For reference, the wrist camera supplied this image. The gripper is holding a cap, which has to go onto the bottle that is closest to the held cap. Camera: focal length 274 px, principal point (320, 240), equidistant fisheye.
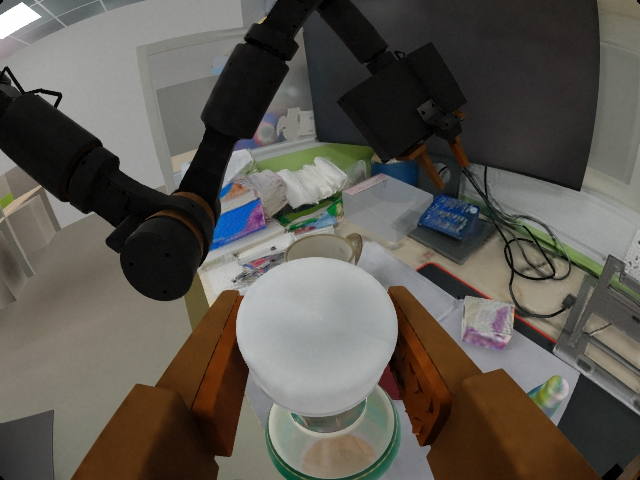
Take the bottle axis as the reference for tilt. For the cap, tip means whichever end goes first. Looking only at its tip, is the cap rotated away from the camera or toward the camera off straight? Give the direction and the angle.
Away from the camera, 12°
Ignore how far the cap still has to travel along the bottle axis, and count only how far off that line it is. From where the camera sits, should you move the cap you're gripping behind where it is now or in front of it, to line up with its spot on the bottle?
Behind
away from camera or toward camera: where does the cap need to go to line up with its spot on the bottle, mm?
away from camera, 4.4 mm
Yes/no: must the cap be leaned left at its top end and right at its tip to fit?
yes
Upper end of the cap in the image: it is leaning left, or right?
right
